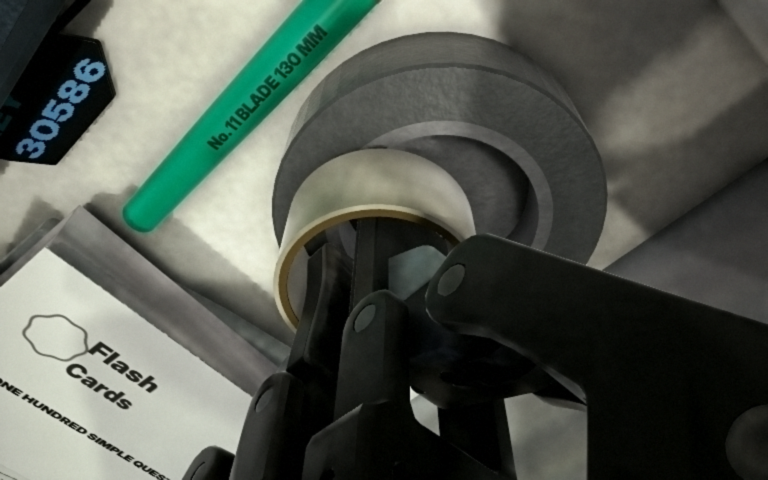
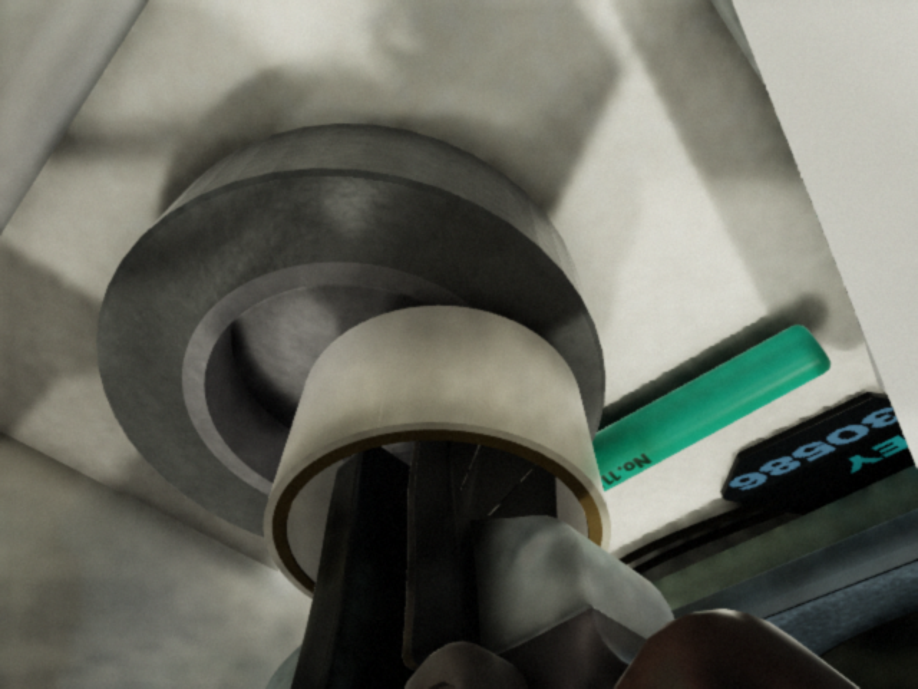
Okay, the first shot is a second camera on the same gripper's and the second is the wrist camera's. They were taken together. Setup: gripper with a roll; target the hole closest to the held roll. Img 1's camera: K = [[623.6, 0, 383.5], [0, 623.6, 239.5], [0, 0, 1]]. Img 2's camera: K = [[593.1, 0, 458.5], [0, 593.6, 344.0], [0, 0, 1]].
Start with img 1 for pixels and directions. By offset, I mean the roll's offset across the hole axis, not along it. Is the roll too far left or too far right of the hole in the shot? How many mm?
Left, 14.0 mm

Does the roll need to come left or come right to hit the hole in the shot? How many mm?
Right, 14.0 mm
